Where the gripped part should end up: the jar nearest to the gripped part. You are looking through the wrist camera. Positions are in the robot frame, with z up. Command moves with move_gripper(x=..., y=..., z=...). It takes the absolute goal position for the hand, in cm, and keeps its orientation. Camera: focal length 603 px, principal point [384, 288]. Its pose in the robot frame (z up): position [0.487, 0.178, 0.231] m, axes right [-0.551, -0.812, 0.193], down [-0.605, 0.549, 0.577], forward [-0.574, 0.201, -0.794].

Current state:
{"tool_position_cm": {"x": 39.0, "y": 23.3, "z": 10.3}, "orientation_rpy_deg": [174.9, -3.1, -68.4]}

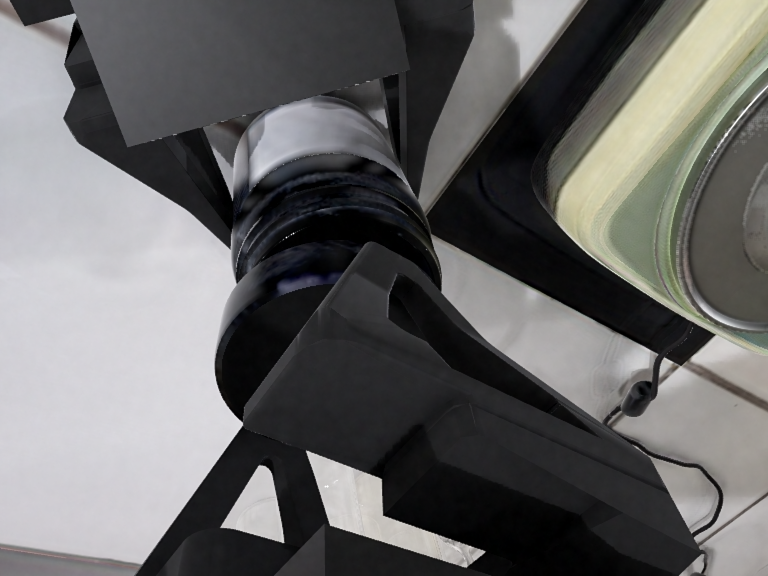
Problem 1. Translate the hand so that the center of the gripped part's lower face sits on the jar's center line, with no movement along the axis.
move_gripper(x=39.4, y=22.6, z=10.3)
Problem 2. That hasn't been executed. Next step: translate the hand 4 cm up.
move_gripper(x=39.0, y=23.3, z=14.3)
